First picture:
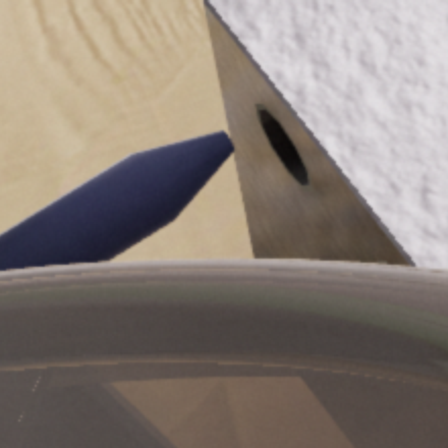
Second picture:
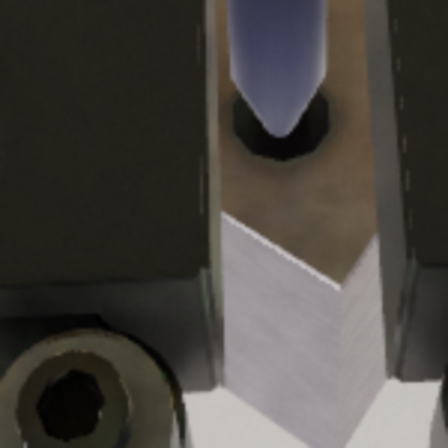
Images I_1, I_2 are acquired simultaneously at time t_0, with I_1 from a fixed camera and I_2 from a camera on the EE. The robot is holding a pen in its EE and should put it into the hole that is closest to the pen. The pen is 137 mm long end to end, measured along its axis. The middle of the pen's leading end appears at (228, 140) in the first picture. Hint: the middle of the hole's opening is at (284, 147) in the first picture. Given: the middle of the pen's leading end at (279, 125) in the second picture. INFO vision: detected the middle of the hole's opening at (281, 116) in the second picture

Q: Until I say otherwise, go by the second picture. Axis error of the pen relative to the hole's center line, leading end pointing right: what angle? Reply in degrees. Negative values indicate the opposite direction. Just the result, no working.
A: 0
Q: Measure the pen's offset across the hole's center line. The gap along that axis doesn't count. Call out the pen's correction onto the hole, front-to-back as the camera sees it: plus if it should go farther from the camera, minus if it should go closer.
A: +5 mm
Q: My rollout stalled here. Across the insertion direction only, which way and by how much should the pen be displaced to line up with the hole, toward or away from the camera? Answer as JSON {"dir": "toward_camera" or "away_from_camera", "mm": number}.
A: {"dir": "away_from_camera", "mm": 5}
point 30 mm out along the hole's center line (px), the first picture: (101, 258)
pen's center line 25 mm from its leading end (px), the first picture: (75, 234)
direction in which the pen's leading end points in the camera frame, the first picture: [0.84, -0.52, 0.15]
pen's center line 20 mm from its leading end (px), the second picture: (277, 23)
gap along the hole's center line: 7 mm
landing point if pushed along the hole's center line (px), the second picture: (280, 155)
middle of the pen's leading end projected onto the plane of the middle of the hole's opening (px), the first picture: (269, 115)
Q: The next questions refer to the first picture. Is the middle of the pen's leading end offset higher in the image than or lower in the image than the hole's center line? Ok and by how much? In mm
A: higher, 5 mm
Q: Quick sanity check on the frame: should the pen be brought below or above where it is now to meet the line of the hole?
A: Below
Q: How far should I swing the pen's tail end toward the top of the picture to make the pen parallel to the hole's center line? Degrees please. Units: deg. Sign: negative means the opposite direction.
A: 0
